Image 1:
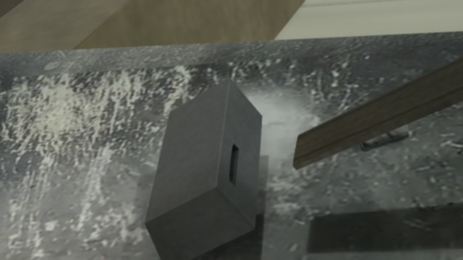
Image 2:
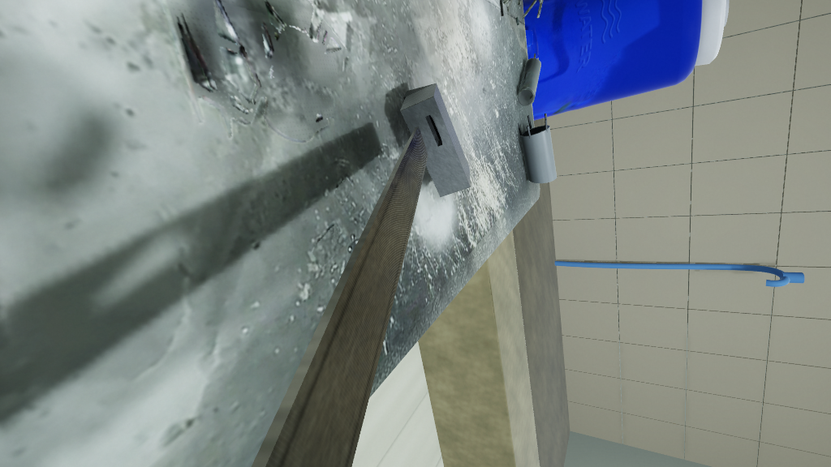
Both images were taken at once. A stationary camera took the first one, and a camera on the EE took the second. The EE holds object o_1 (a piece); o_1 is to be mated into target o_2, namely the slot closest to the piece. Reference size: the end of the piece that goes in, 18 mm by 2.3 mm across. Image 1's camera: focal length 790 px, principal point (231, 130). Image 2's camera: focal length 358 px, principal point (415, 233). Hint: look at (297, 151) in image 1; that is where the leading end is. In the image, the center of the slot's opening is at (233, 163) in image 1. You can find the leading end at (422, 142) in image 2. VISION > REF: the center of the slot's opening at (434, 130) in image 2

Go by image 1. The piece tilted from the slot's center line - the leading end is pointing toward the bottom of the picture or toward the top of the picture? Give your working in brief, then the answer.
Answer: Leading end at (297, 151)
50 mm back along its center line: (444, 84)
If it were straight, that would be at (442, 78)
The difference has a component of 6.2 px toward the bottom of the picture
At about 3.48 px/mm, that's 6.2 / 3.48 = 1.8 mm
Its back end leans asin(1.8 / 50) = 2° that way, so its leading end points toward the top of the picture
Final answer: Up
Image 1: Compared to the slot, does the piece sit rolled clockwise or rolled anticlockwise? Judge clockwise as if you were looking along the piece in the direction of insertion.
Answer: Clockwise
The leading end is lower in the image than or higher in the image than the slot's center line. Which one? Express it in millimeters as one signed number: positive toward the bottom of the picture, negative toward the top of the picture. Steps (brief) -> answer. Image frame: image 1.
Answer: Leading end at (297, 151), slot at (233, 163)
Gap along the axis ≈ 21.6 mm
Pushed straight in, it lands at (241, 179)
Its miss has a component of 17.6 px toward the bottom of the picture
Scale that way ≈ 3.07 px/mm
Offset = 17.6 / 3.07 = 5.7 mm
Final answer: +5.7
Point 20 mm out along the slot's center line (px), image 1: (285, 137)
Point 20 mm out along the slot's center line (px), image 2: (432, 144)
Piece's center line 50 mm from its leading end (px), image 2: (408, 183)
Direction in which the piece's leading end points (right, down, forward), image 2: [0.13, -0.55, 0.82]
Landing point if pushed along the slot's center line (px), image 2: (425, 128)
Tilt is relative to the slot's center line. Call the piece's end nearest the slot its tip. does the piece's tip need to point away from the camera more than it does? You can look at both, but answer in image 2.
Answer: no
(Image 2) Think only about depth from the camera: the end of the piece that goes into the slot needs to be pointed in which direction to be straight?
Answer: Toward the camera
